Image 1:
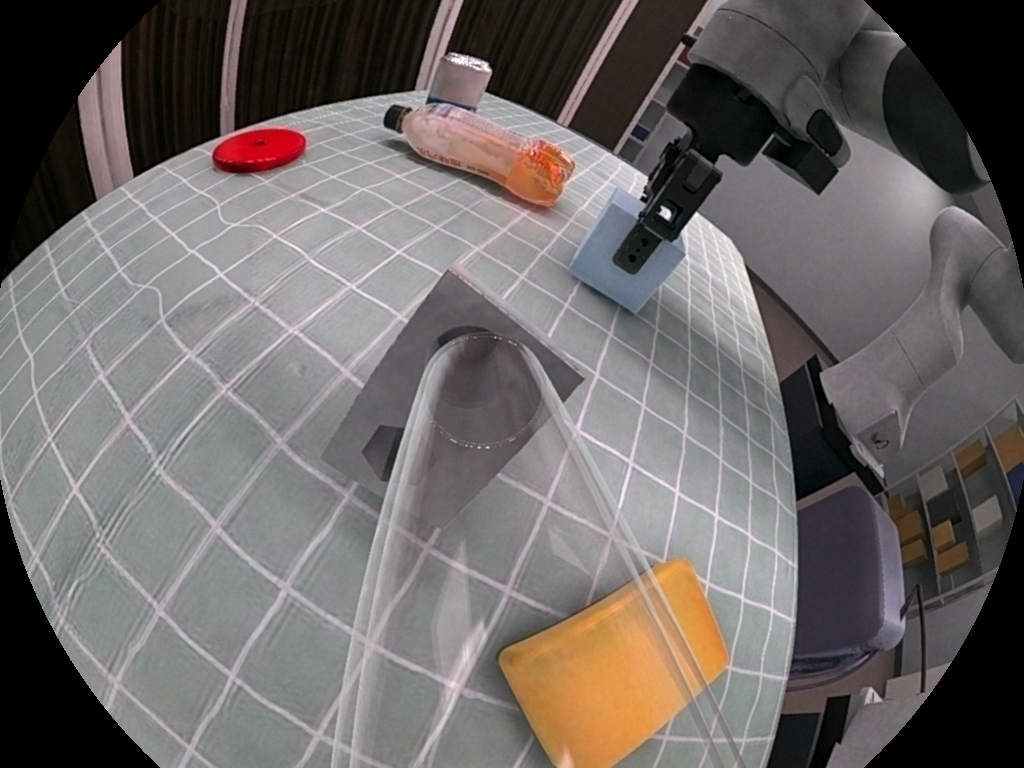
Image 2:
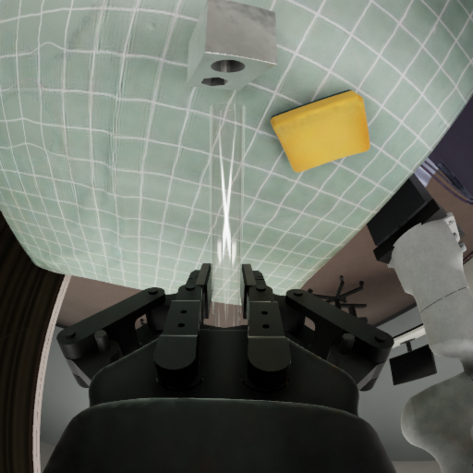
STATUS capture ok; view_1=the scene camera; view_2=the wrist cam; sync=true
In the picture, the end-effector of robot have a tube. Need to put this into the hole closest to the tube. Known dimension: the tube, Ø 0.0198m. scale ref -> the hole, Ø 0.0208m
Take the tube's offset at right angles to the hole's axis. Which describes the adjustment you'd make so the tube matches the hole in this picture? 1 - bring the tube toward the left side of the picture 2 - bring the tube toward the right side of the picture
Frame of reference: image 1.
1

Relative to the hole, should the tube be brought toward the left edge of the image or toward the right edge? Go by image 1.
It should be brought toward the left edge.

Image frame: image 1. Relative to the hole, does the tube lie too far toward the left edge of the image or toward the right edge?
It lies too far toward the right edge.

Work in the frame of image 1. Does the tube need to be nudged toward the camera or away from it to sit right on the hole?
Away from it

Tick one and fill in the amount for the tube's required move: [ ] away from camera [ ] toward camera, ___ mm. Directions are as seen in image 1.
Away from camera, 6 mm

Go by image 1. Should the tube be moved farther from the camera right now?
Yes
